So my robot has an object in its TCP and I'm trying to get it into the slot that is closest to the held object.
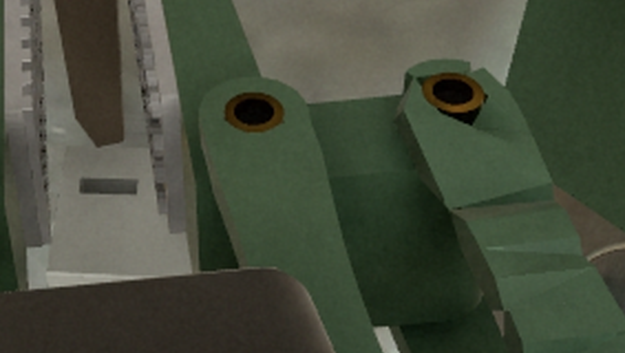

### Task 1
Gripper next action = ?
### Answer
Tilt the object's tail end 5° away from the camera, pivoting on its leading end. Twist it 6° counterclockwise, as seen from its tail end. Then slide it straight in.
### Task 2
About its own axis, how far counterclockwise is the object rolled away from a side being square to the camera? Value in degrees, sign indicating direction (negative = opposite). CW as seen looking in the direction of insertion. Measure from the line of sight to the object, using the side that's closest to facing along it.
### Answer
-18
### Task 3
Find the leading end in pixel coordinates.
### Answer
[101, 145]
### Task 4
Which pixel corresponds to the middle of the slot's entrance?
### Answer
[108, 186]
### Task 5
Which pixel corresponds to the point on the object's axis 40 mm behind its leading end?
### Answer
[88, 27]
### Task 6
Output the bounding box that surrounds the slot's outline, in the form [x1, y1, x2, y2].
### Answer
[78, 177, 138, 195]
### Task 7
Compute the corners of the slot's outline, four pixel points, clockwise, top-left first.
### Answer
[80, 177], [138, 179], [136, 195], [78, 193]
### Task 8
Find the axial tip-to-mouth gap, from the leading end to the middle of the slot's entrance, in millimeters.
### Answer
14.2 mm
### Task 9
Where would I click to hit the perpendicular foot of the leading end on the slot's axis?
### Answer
[101, 146]
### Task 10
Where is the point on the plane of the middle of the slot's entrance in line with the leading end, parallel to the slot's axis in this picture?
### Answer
[108, 184]
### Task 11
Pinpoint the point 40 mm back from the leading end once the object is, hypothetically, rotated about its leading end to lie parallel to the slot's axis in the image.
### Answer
[79, 16]
